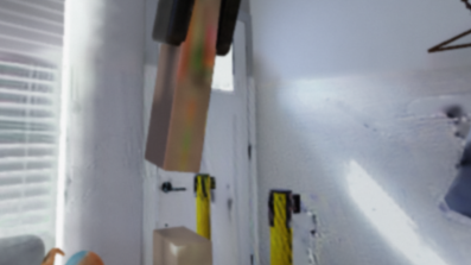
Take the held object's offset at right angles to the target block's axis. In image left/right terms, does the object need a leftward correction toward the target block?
No
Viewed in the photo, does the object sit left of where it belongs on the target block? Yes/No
Yes
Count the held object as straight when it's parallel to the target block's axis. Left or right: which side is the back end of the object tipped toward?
Right
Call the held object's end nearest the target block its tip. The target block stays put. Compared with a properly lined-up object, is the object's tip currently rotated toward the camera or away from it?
The tip is rotated 4° away from the camera.
